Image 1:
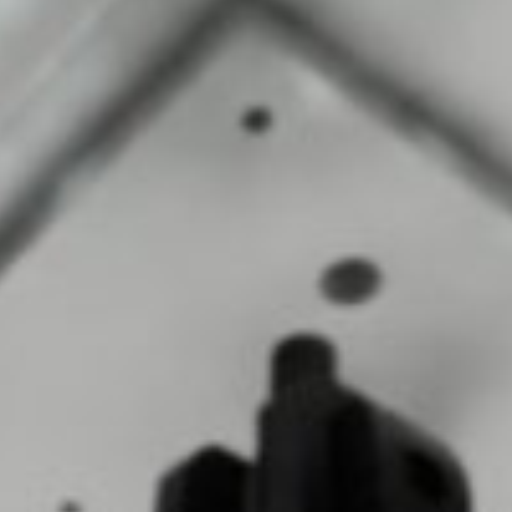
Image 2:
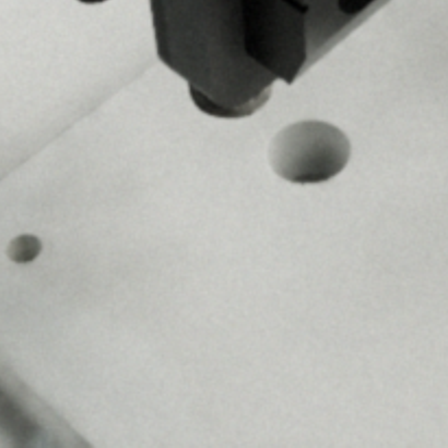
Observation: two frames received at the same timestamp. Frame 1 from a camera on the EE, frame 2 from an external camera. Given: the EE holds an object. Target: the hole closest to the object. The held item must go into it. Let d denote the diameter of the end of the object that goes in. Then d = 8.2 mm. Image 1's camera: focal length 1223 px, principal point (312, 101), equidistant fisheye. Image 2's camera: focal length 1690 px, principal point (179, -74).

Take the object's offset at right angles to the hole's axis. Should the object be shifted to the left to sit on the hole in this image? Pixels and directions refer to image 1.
No
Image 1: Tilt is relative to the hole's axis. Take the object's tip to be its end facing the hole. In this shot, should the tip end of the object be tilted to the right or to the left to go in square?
It should be tilted to the left.
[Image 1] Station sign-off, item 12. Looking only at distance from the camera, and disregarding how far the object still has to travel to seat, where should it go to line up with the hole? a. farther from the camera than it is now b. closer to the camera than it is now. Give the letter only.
a
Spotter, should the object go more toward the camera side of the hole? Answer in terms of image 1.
No
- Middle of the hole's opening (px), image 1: (350, 282)
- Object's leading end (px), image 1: (303, 353)
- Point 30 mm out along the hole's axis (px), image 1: (378, 442)
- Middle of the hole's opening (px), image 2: (308, 150)
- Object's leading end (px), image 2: (231, 88)
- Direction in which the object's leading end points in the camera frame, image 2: [0.11, 0.68, 0.72]
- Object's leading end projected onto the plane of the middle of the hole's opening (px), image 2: (249, 212)
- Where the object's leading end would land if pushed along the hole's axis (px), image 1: (291, 255)
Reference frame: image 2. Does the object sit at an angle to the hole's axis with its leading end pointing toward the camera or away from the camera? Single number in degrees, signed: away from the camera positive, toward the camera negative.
6
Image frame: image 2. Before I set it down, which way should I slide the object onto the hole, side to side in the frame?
Right
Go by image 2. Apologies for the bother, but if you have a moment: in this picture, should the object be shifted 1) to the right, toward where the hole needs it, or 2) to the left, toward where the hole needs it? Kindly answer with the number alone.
1
